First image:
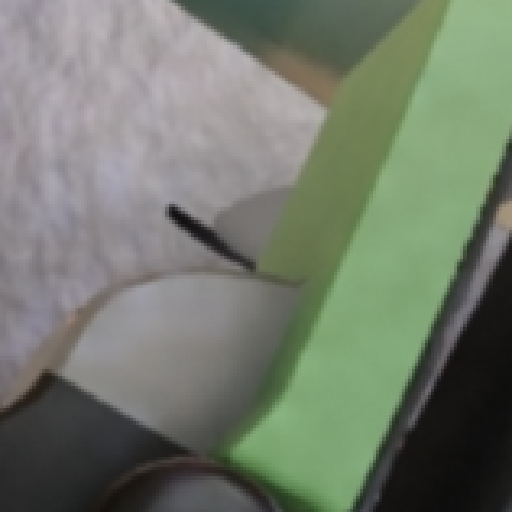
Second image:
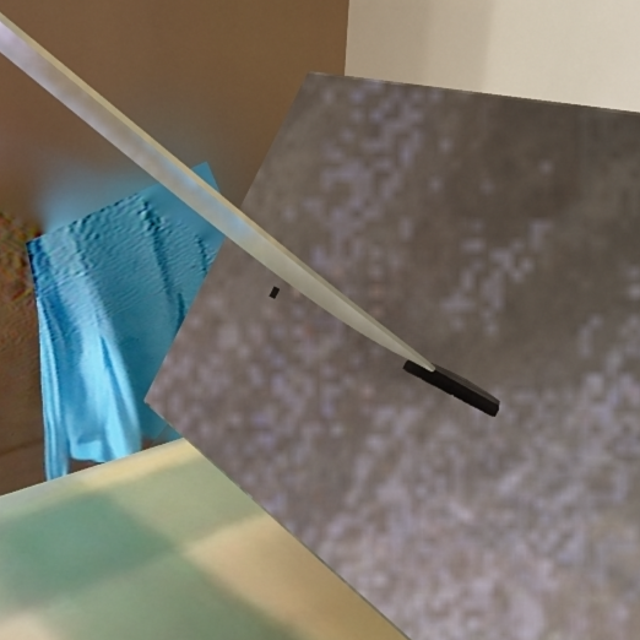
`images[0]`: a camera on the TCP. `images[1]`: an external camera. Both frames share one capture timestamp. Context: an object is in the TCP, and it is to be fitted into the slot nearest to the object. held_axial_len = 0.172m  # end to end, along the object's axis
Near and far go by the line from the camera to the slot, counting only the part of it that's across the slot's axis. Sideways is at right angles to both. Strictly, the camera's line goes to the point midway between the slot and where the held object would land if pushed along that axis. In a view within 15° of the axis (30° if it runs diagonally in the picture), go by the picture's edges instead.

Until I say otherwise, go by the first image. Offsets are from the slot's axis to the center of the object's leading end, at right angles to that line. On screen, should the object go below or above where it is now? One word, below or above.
above

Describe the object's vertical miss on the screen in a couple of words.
Too far down

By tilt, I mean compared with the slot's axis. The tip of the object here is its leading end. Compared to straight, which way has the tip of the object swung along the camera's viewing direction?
Away from the camera

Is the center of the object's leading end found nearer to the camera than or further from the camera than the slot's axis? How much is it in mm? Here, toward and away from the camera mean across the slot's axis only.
Further, 1.9 mm

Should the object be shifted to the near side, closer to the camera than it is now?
Yes
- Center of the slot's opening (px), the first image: (215, 242)
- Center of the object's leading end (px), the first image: (243, 254)
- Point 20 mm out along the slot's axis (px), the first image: (268, 217)
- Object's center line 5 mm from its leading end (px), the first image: (253, 250)
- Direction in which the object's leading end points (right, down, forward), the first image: [-0.26, 0.30, 0.92]
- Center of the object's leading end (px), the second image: (416, 361)
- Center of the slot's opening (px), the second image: (450, 382)
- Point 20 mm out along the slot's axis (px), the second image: (334, 318)
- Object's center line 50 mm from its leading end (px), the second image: (52, 107)
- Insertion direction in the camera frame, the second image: [0.68, 0.28, 0.68]
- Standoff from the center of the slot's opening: 3.1 mm
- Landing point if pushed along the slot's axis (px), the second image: (431, 370)
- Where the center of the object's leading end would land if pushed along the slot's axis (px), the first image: (235, 257)

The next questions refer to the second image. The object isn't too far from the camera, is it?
Yes, it is.

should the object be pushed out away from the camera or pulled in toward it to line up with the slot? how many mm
pulled in toward the camera, 3.7 mm

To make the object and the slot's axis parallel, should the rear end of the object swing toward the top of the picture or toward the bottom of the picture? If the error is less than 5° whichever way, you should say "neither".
neither

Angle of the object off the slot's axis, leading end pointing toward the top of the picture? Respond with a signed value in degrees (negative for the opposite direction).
-3.8
